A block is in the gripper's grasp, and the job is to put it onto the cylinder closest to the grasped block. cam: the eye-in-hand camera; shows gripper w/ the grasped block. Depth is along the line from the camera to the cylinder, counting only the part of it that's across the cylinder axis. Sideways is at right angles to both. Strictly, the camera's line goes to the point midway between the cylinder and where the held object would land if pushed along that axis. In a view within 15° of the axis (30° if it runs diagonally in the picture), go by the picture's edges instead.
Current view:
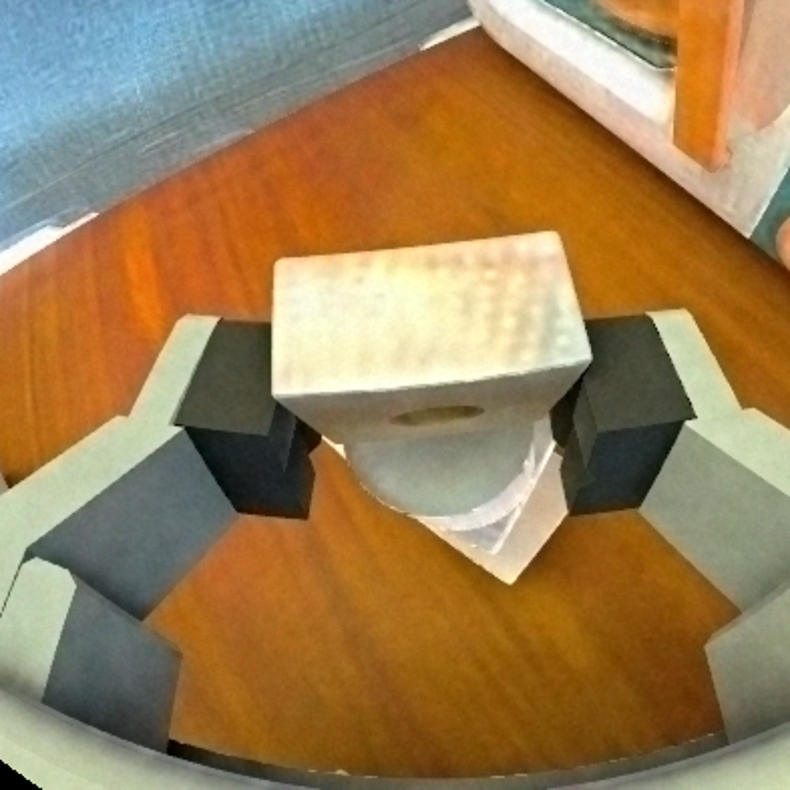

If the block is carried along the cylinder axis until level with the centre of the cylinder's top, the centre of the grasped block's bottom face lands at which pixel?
(438, 397)
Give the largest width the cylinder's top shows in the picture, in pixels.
196 px
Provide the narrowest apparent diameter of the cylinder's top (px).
181 px
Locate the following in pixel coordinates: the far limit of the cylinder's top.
(392, 347)
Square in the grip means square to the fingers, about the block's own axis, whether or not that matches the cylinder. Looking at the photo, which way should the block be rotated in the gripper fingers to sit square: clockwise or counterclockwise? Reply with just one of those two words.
clockwise
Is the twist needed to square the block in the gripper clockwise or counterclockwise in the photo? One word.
clockwise
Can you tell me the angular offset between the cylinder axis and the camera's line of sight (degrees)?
18°
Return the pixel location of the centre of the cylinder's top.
(435, 423)
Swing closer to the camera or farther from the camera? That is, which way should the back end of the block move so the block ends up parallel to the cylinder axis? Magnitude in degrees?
Farther, 8°
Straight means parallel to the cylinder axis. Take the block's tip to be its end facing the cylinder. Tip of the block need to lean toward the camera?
Yes
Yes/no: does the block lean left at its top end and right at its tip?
no
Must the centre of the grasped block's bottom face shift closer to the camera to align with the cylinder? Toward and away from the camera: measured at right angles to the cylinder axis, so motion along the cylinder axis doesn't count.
Yes
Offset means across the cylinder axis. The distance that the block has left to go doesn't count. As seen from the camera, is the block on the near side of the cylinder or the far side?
far
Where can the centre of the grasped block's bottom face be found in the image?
(432, 387)
